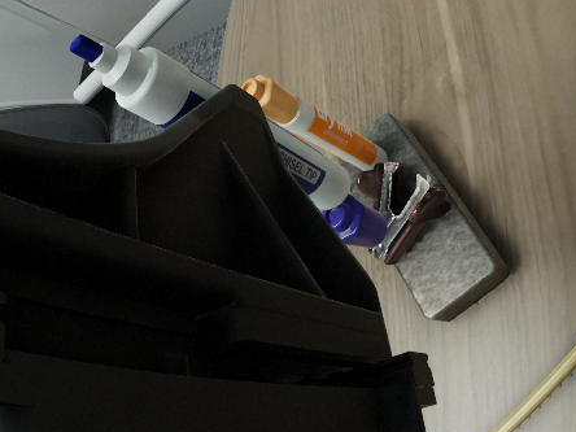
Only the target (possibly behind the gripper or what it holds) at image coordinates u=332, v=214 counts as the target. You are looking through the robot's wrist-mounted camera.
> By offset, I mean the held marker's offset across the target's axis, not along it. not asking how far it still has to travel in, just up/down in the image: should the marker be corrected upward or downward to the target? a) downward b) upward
a
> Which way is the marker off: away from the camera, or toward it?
away
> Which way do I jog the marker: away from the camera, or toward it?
toward
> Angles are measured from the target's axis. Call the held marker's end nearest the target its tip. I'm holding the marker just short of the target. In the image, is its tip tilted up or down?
Down
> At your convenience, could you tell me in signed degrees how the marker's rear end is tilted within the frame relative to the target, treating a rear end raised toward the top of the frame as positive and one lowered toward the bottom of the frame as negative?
+4°
